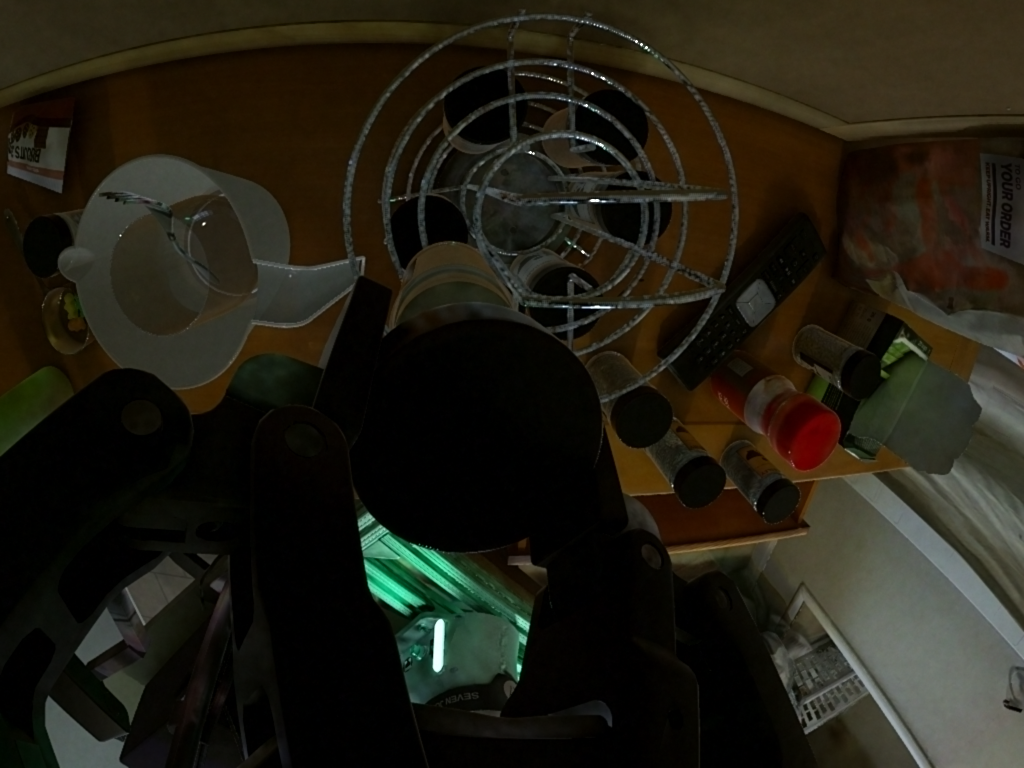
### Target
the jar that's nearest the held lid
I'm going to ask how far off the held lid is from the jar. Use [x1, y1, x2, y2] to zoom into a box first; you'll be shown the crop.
[160, 160, 600, 600]
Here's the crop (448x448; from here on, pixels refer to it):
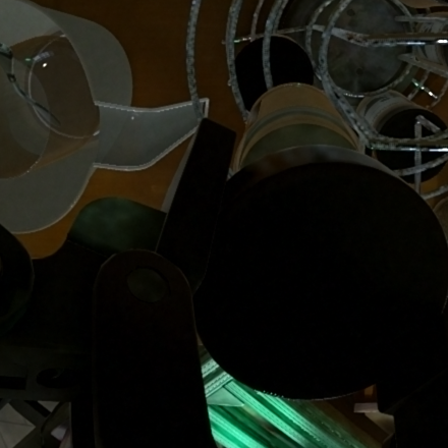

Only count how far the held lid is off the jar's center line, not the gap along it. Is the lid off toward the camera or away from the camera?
toward the camera

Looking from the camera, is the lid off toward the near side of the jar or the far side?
Near side

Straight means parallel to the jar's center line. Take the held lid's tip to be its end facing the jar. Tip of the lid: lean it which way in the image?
Right

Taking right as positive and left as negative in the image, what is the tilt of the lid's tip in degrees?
-7°
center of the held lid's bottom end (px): [312, 264]
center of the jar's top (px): [300, 176]
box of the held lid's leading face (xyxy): [190, 144, 425, 362]
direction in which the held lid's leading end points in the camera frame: [-0.27, -0.36, 0.89]
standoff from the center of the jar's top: 72.0 mm
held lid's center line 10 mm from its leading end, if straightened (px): [316, 291]
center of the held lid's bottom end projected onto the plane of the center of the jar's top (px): [298, 160]
